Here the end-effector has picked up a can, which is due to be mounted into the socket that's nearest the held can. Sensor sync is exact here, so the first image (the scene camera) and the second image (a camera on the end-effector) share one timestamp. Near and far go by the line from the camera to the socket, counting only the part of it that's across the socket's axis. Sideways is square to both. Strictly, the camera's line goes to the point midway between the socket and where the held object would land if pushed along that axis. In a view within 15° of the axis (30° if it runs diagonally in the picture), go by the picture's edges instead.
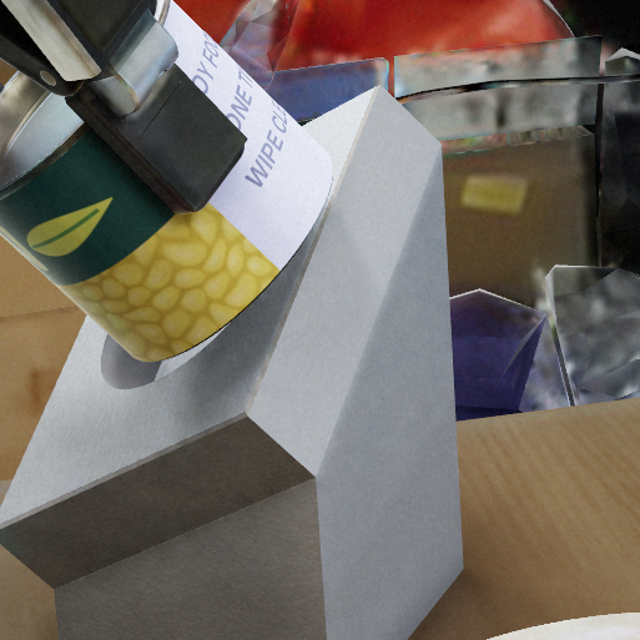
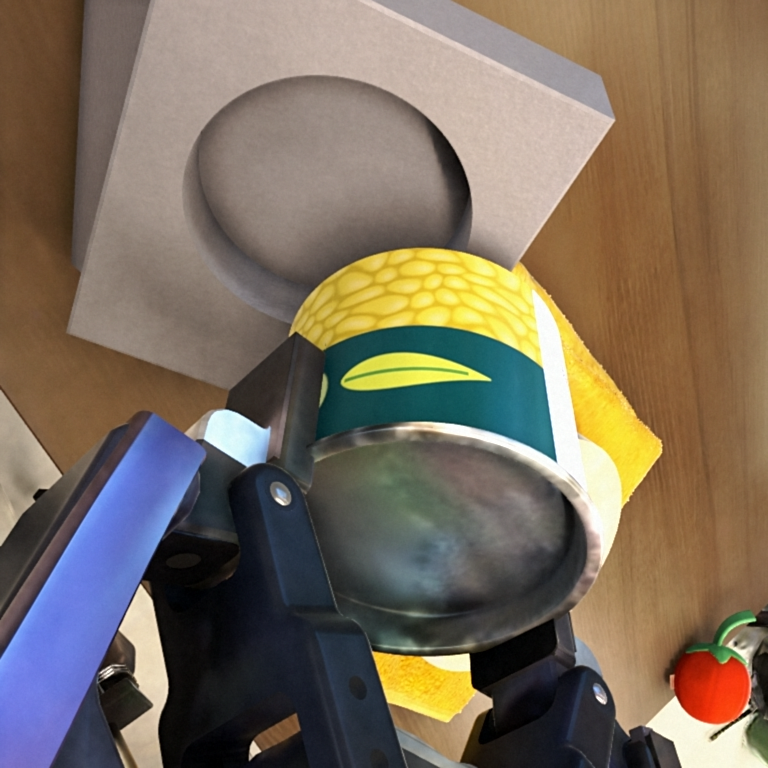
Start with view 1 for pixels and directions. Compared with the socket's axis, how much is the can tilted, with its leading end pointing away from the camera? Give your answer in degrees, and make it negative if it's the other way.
-1

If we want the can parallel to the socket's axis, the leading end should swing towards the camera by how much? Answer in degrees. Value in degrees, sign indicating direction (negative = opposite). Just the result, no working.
-1

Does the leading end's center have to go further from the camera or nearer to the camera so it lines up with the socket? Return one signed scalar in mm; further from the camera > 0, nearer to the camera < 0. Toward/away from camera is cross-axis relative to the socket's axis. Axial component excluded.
36.3

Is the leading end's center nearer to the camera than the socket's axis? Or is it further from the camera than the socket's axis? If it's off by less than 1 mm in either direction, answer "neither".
Nearer

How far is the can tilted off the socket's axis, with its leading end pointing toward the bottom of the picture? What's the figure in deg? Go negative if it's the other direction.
1
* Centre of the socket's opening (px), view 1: [197, 282]
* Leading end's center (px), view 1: [229, 254]
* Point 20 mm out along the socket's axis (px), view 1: [138, 229]
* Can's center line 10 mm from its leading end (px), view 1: [199, 226]
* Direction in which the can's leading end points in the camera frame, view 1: [0.69, 0.63, 0.37]
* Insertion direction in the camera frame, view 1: [0.70, 0.61, 0.38]
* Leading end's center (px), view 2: [423, 363]
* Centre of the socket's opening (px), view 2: [327, 217]
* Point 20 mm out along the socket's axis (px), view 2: [316, 269]
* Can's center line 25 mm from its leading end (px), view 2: [421, 439]
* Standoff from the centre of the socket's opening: 13.0 mm
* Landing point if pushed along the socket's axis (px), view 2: [424, 328]
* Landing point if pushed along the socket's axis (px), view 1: [269, 291]
